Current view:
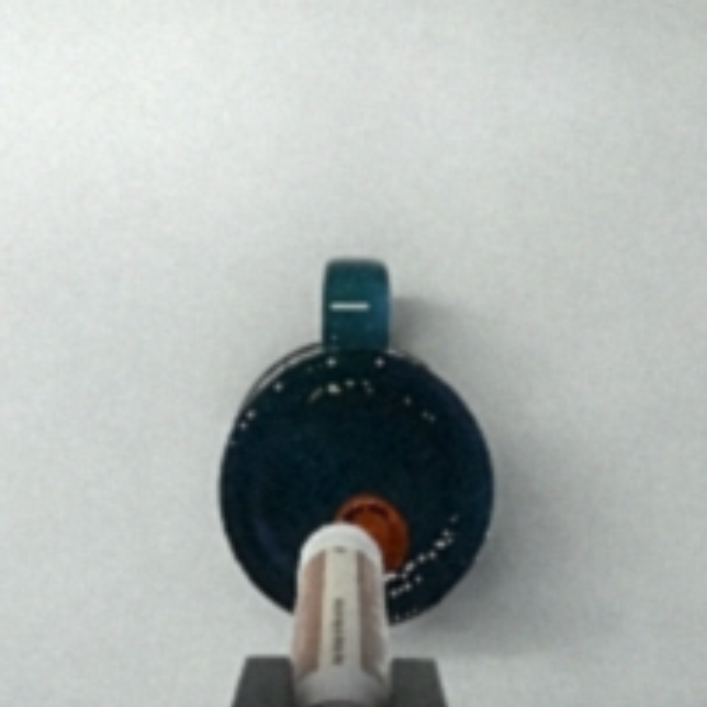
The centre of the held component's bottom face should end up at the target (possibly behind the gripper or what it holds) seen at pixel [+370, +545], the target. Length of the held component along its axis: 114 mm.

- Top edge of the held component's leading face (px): (340, 523)
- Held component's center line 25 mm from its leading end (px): (340, 601)
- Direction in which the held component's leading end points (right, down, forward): [0.03, 0.07, 1.00]
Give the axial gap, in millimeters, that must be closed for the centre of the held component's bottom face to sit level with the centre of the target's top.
Unclear from nearly end-on: probably 0 to 20 mm. A look from the side would settle it.
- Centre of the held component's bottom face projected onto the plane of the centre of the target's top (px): (340, 555)
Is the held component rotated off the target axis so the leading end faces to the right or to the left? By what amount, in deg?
1 deg right
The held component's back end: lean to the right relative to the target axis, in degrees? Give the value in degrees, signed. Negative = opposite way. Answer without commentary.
-1
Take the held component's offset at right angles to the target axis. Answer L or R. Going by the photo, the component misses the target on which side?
L
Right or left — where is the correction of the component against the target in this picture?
Right
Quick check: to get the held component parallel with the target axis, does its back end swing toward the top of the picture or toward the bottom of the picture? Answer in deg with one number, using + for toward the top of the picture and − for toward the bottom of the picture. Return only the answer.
5
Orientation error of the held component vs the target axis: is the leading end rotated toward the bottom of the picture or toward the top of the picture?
Up
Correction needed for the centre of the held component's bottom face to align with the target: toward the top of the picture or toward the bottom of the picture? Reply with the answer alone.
Up
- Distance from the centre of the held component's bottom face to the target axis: 7.4 mm
